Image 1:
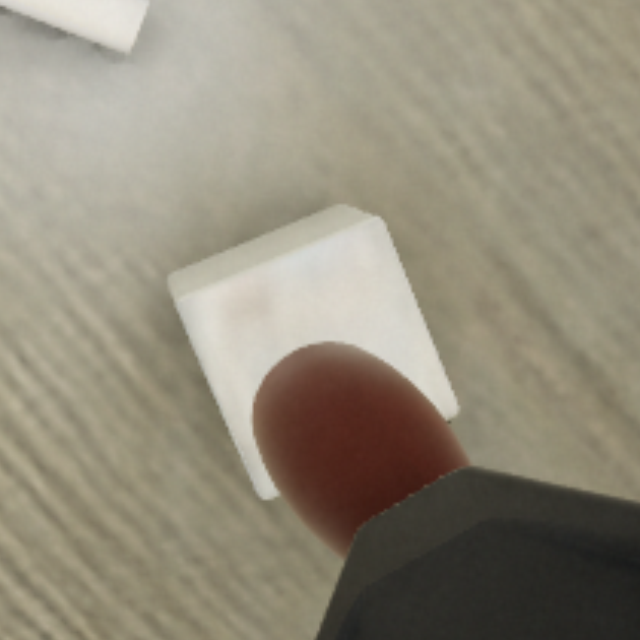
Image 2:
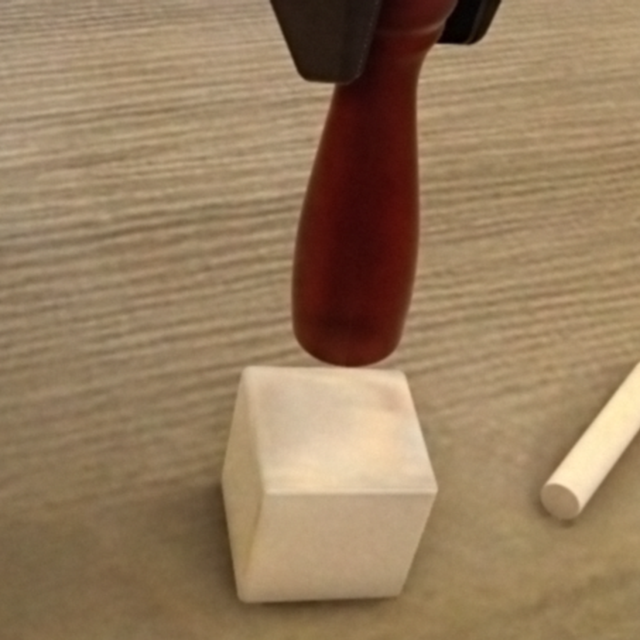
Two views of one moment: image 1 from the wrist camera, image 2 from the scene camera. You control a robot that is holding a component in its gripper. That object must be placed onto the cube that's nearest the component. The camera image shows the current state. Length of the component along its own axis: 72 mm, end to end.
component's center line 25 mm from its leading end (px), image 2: (360, 209)
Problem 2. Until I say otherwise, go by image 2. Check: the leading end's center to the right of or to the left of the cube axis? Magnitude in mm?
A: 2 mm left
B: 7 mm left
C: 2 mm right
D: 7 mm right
A
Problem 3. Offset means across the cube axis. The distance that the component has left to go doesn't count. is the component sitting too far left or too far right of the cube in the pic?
too far left
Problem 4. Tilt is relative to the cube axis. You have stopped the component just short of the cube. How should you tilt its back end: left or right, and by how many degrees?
Right, 5°
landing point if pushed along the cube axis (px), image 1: (301, 381)
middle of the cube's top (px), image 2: (338, 423)
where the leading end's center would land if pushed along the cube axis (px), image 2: (328, 408)
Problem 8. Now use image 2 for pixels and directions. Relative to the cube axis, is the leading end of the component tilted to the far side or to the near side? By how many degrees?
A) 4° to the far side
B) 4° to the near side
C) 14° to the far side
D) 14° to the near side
A
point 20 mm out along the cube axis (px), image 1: (351, 394)
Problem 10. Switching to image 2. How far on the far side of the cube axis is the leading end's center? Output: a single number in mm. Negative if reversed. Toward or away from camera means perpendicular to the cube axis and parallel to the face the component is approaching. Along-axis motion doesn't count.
3
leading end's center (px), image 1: (324, 411)
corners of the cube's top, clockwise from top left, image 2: (241, 362), (405, 365), (440, 487), (264, 489)
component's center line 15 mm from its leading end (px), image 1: (358, 454)
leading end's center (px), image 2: (347, 330)
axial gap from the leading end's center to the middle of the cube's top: 18 mm
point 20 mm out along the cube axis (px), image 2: (361, 335)
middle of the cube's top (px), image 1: (322, 362)
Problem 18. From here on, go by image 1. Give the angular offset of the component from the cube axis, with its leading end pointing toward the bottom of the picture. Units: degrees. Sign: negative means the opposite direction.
-5
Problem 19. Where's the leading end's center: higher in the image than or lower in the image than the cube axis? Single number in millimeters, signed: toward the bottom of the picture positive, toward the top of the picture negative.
2
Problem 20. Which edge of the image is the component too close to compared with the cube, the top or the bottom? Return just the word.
bottom
